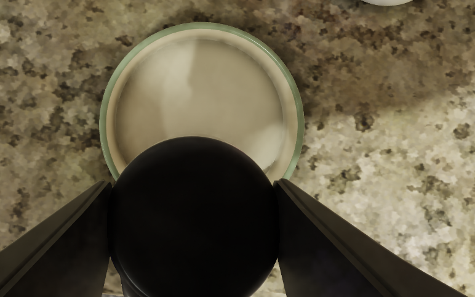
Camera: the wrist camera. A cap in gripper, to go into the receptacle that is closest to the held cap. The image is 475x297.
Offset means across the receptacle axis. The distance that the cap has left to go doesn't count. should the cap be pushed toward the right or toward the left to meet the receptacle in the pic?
toward the right
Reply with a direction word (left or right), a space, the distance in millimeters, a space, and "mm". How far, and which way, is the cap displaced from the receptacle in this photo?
left 4.7 mm
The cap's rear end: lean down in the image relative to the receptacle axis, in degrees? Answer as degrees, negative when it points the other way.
0
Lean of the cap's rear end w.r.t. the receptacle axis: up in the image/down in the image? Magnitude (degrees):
0 deg
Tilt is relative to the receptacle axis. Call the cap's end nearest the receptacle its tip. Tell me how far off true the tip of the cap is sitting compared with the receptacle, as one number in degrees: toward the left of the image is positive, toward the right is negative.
-4°
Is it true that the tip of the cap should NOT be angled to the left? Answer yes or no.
no
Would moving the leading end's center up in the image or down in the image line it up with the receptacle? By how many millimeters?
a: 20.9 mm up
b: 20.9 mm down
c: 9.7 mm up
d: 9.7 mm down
a
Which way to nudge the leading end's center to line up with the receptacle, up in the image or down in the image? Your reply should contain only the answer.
up
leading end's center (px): (193, 209)
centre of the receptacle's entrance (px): (202, 124)
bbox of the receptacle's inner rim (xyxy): [104, 27, 299, 222]
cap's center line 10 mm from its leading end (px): (192, 222)
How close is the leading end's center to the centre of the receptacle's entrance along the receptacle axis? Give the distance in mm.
Unclear from nearly end-on: about 27 to 40 mm. A side view would help.
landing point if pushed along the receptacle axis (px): (189, 183)
